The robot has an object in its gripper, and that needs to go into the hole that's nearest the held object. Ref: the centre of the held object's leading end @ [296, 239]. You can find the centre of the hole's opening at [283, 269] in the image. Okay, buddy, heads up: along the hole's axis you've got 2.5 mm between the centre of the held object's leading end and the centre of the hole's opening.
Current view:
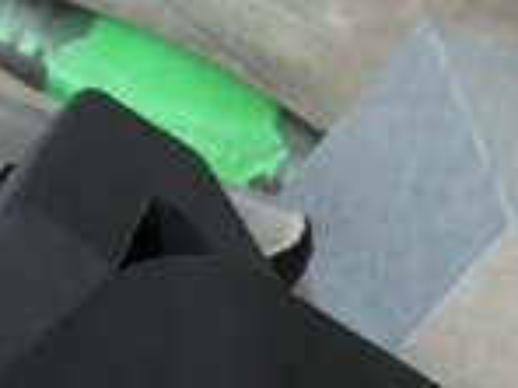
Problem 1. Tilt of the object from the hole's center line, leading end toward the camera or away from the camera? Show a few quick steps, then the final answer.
If it were straight, the object would be seen about 56° from end-on
It's seen about 47° from end-on
Its back end leans 56 - 47 = 9° toward the camera, so its leading end points away from the camera
Final answer: Away
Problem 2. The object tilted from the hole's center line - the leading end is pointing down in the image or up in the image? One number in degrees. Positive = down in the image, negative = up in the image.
3
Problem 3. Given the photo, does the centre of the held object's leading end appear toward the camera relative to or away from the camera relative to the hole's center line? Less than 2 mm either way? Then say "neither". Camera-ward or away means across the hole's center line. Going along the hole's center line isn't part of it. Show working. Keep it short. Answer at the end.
Leading end at [296, 239], hole at [283, 269]
Gap along the axis ≈ 2.5 mm
Pushed straight in, it lands at [317, 245]
Its miss has a component of 26.8 px toward the camera
Scale that way ≈ 5.66 px/mm
Offset = 26.8 / 5.66 = 4.7 mm
Final answer: Toward
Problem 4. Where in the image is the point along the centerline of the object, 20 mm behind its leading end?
[146, 184]
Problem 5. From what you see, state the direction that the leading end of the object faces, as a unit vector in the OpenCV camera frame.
[0.71, 0.36, 0.61]
